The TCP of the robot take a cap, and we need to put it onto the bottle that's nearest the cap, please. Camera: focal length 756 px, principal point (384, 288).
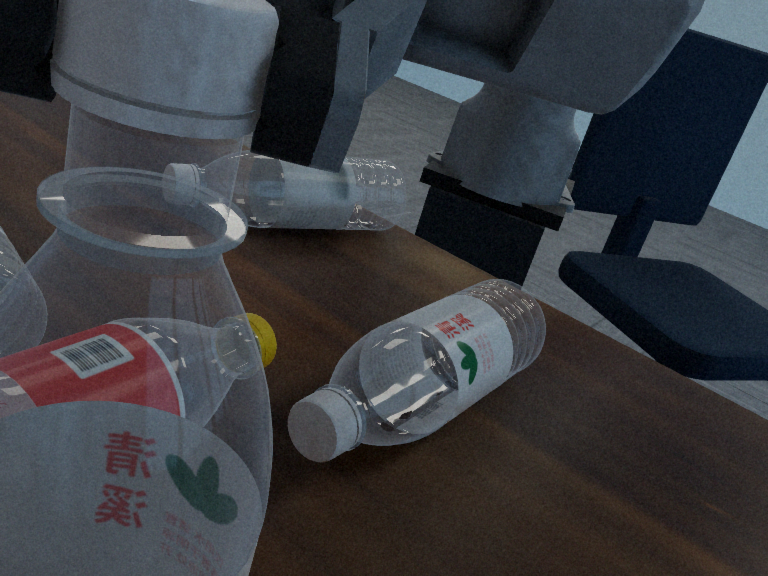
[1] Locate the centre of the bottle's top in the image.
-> (148, 201)
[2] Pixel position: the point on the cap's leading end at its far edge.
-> (162, 77)
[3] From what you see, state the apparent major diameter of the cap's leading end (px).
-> 213
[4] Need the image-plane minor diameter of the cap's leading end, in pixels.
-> 55
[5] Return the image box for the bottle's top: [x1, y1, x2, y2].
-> [38, 164, 248, 245]
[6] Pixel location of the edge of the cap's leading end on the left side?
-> (50, 78)
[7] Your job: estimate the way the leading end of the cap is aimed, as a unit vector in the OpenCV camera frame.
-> [-0.28, 0.87, 0.42]
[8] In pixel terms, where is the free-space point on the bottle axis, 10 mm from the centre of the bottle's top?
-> (157, 143)
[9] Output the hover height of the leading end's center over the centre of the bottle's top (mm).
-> 16.5
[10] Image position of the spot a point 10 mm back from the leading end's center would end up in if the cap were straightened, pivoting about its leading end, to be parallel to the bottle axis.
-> (168, 37)
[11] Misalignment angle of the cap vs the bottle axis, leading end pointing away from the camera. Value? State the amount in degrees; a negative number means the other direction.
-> +1
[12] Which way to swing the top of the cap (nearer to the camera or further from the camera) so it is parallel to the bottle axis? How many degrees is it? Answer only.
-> 1° further
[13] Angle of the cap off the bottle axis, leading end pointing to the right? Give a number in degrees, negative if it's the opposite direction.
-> 0
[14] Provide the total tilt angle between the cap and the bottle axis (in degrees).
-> 1
